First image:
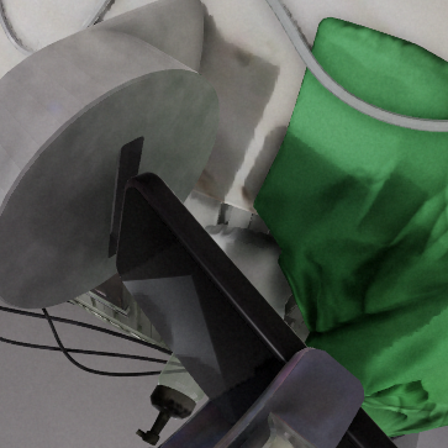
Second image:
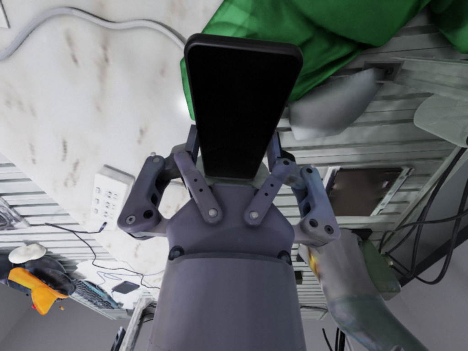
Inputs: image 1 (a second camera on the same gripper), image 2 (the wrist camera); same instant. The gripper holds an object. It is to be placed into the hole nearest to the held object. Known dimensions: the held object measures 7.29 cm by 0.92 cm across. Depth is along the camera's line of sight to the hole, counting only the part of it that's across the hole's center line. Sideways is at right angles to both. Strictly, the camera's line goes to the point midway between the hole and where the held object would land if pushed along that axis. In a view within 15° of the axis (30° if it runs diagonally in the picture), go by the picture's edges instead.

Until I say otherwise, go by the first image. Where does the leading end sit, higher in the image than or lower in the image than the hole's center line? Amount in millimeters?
lower, 4 mm
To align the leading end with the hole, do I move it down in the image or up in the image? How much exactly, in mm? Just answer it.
up, 4 mm
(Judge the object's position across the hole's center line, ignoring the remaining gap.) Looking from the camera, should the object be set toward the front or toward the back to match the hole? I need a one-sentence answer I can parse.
It should be set toward the back.
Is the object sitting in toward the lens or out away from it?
in
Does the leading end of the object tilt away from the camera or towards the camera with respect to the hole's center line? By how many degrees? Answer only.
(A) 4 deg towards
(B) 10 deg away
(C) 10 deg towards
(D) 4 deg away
D
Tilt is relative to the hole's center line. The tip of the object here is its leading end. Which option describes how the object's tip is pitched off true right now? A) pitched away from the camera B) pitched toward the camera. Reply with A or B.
A
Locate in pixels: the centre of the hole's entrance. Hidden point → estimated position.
(122, 207)
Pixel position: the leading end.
(126, 224)
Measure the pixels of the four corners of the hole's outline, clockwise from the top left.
(118, 147), (144, 134), (125, 246), (107, 259)
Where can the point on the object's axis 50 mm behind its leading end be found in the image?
(201, 323)
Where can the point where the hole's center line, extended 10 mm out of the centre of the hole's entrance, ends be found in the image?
(138, 222)
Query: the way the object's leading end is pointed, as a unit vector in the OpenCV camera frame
[-0.58, -0.65, 0.49]
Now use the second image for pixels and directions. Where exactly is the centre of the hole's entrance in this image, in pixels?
(229, 176)
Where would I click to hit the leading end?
(229, 175)
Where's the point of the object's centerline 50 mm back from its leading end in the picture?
(231, 157)
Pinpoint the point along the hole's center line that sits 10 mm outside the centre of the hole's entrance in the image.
(230, 172)
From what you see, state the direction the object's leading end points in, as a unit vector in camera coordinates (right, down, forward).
[-0.08, 0.44, 0.89]
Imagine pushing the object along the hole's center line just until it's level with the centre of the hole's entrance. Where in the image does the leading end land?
(229, 178)
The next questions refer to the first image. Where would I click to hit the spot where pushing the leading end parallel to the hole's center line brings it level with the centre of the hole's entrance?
(114, 212)
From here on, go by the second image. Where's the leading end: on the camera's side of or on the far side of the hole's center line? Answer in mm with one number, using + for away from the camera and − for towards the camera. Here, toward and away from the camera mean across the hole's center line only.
-5
